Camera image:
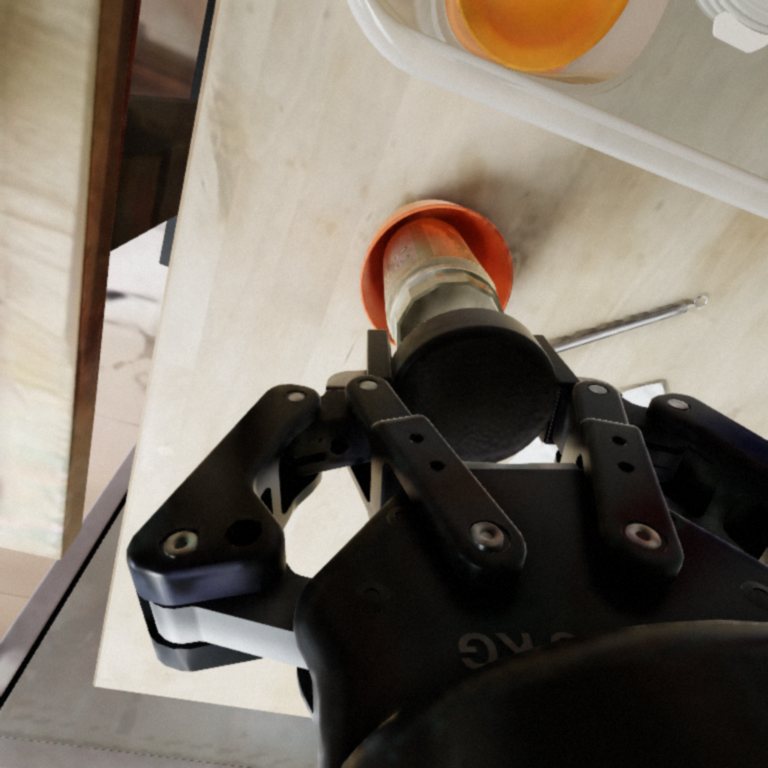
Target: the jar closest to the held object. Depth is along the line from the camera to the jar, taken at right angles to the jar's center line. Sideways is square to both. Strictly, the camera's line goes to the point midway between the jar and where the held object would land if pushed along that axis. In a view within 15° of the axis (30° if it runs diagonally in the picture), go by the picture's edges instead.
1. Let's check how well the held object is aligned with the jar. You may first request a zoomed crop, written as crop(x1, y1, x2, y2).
crop(320, 230, 570, 480)
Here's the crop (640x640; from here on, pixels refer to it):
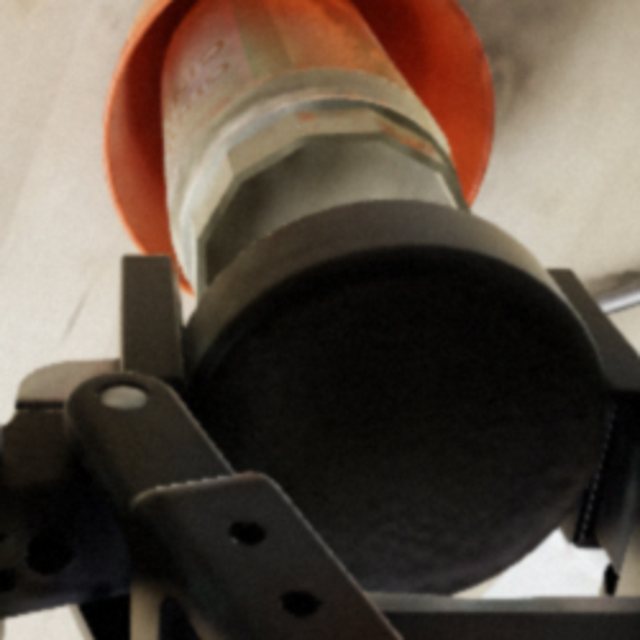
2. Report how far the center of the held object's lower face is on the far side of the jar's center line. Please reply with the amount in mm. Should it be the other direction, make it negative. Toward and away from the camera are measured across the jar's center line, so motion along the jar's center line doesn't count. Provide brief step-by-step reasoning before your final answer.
Leading end at [369, 382], jar at [336, 269]
Gap along the axis ≈ 35.7 mm
Pushed straight on, it lands at [324, 264]
Its miss has a component of 9.3 px nearer to the camera
Scale that way ≈ 6.07 px/mm
Offset = 9.3 / 6.07 = 1.5 mm
Final answer: -1.5
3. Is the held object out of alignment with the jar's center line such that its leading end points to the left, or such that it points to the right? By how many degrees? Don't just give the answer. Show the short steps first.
Leading end at [369, 382]
10 mm back along its center line: [384, 425]
If it were straight, that would be at [386, 425]
The difference has a component of 1.1 px to the left
At about 8.79 px/mm, that's 1.1 / 8.79 = 0.1 mm
Its tail end leans asin(0.1 / 10) = 1° that way, so its leading end points to the right
Final answer: 1° right
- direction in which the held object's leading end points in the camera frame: [-0.03, -0.50, 0.86]
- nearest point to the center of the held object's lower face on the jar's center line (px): [384, 388]
